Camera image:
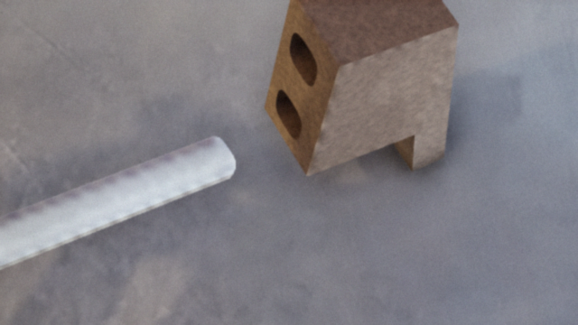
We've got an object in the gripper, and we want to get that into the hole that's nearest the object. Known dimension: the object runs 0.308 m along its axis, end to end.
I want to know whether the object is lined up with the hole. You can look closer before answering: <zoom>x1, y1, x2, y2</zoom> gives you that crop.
<zoom>100, 0, 410, 310</zoom>
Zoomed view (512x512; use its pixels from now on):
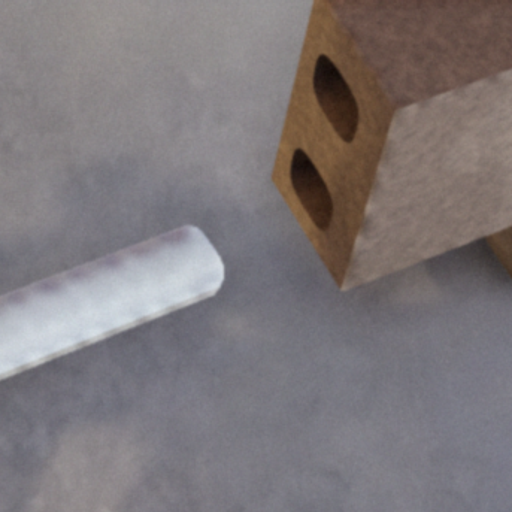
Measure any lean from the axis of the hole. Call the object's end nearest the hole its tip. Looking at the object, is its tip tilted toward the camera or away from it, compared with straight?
away
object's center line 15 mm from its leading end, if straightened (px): [118, 290]
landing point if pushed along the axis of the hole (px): [329, 211]
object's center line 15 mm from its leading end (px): [124, 291]
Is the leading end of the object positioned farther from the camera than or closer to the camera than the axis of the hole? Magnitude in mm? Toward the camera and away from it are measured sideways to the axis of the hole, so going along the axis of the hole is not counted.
4.0 mm closer
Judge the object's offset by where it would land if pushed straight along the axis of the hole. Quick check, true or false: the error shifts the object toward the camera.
True
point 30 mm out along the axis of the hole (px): [141, 252]
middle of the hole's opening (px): [311, 190]
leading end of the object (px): [206, 257]
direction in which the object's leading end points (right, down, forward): [0.80, -0.34, 0.49]
